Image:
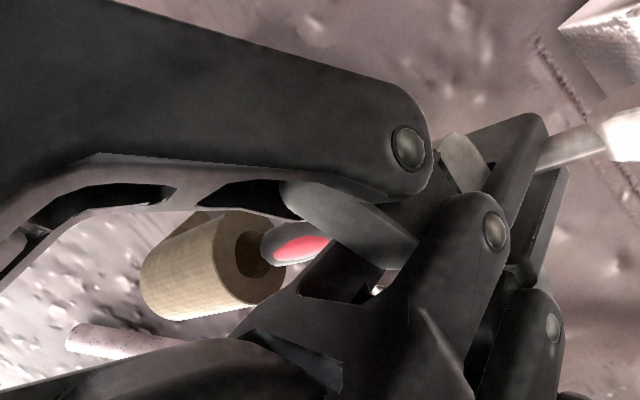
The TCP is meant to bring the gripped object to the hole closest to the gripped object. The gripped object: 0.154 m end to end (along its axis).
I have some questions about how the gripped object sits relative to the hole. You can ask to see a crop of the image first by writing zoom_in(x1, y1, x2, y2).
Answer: zoom_in(230, 160, 380, 310)
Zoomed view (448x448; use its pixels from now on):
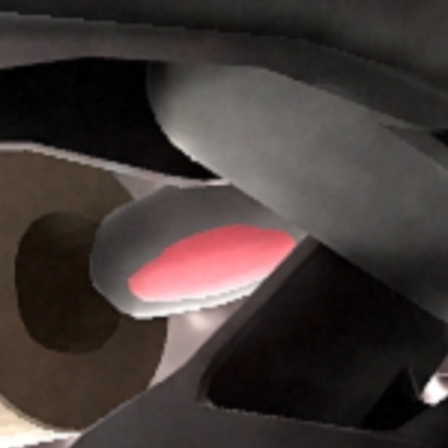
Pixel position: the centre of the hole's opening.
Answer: (72, 281)
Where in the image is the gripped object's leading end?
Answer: (115, 269)
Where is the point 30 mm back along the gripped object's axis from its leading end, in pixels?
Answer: (239, 226)
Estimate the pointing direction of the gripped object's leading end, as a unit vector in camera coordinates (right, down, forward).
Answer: [-0.67, 0.30, 0.68]
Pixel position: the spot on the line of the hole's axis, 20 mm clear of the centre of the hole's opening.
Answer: (169, 249)
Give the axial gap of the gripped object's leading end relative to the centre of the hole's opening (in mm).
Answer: 3 mm
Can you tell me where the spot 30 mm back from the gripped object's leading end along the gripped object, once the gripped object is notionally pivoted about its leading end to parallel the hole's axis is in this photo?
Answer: (268, 219)
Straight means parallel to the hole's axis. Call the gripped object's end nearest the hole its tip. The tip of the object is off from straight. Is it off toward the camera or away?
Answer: away
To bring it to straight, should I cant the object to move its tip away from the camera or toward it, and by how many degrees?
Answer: Tip toward the camera, 12.0°
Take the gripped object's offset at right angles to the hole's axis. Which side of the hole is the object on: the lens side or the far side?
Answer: the far side
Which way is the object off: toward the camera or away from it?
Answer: Away from the camera, 6 mm.
